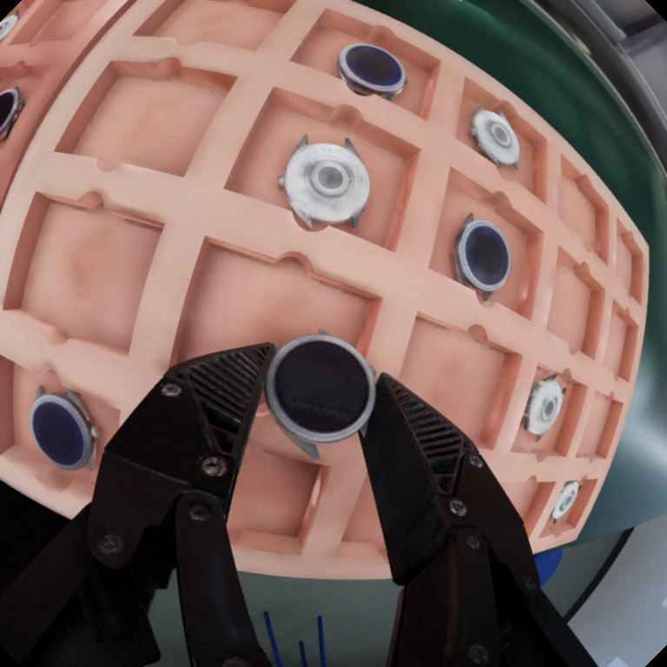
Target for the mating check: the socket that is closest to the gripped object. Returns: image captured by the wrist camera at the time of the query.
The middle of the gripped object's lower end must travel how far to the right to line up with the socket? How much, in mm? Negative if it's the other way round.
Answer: -14.3
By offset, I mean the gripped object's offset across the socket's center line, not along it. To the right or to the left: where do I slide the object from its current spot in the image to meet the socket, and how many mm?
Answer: To the left, 14.3 mm
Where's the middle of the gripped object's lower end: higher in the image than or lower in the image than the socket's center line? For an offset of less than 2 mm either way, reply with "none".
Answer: lower
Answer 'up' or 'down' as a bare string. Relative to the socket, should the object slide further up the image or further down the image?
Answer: up
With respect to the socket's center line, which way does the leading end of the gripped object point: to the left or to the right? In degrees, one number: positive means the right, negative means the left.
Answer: -4
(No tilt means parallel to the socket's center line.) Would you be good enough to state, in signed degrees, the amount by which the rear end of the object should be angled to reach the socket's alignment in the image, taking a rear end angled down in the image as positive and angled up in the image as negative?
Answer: +31°
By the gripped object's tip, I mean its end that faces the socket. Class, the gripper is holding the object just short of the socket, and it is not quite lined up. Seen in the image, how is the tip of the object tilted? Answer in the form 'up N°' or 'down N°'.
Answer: down 31°
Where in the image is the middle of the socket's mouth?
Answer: (276, 335)
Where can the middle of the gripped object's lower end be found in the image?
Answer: (317, 392)
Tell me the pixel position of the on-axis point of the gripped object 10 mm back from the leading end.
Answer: (323, 385)
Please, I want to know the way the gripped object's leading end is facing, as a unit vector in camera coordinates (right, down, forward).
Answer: [-0.27, 0.43, 0.86]
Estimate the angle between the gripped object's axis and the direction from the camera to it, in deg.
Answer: 20°
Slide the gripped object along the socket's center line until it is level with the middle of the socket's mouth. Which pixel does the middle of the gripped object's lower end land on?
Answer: (311, 384)
